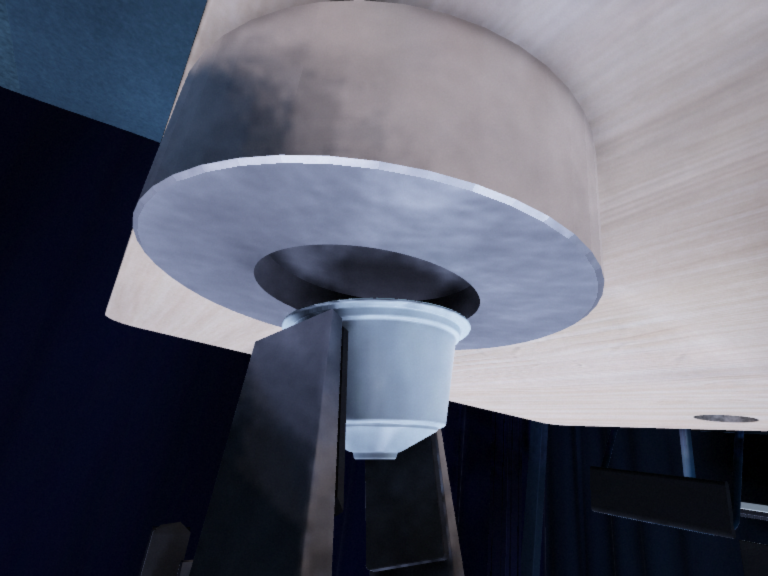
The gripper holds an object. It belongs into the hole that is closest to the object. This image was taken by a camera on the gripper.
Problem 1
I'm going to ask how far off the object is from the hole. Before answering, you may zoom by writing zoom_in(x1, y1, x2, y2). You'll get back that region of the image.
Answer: zoom_in(150, 166, 560, 576)
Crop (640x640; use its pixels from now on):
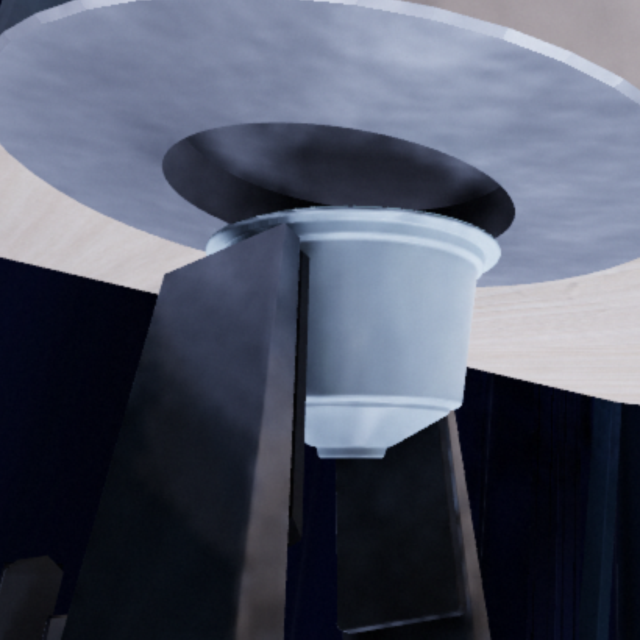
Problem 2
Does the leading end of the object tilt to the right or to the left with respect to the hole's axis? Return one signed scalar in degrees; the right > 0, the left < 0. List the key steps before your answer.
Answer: Leading end at [353, 250]
30 mm back along its center line: [351, 418]
If it were straight, that would be at [330, 417]
The difference has a component of 21.0 px to the right
At about 5.79 px/mm, that's 21.0 / 5.79 = 3.6 mm
Its back end leans asin(3.6 / 30) = 7° that way, so its leading end points to the left
Final answer: -7
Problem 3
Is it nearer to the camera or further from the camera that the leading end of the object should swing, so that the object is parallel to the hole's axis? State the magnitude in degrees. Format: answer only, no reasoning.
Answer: nearer, 1°
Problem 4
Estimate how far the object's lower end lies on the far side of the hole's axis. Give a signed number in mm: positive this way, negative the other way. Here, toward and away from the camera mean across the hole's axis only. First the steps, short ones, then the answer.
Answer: Leading end at [353, 250], hole at [338, 203]
Gap along the axis ≈ 4.1 mm
Pushed straight in, it lands at [356, 230]
Its miss has a component of 23.3 px further from the camera
Scale that way ≈ 1.75 px/mm
Offset = 23.3 / 1.75 = 13.3 mm
Final answer: 13.3
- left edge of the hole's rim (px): [165, 179]
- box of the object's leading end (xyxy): [206, 198, 499, 285]
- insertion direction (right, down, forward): [0.13, -0.92, 0.36]
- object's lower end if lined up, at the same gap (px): [334, 226]
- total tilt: 7°
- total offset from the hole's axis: 13.9 mm
